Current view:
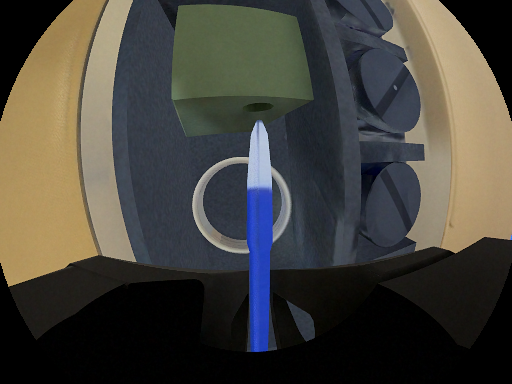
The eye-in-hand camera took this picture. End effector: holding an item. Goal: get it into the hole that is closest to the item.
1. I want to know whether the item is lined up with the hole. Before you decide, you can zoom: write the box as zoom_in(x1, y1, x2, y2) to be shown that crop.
zoom_in(160, 60, 310, 210)
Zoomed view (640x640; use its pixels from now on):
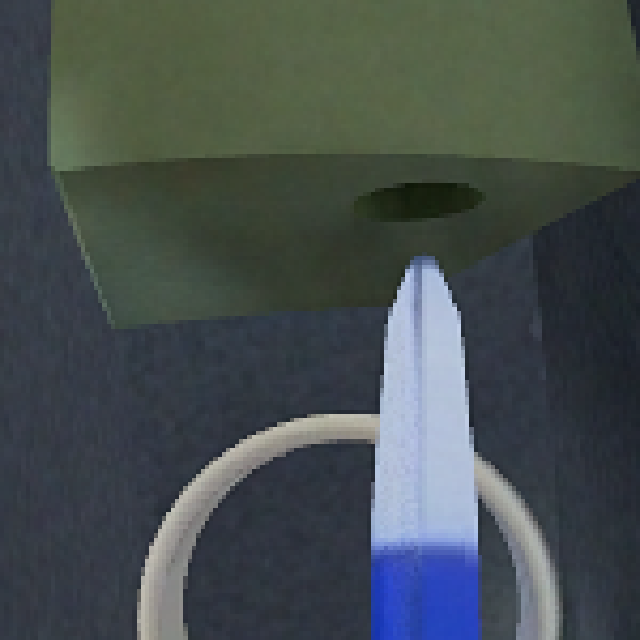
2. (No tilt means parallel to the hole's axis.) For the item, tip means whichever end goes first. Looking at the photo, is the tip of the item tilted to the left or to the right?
To the right.
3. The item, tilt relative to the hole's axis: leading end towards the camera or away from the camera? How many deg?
17° away
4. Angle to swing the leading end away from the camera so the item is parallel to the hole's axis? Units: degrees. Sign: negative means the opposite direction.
-17
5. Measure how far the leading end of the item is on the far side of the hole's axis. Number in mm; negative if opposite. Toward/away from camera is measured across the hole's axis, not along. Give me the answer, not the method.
2.6
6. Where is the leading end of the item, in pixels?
(423,261)
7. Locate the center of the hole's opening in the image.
(417,202)
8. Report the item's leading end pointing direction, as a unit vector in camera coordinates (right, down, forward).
[0.00, -0.99, 0.11]
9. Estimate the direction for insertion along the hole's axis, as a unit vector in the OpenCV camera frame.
[-0.09, -0.98, -0.17]
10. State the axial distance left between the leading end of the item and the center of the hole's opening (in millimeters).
6.7
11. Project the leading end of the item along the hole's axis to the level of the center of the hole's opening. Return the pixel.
(418,208)
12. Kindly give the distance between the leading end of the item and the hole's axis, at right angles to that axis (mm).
2.6
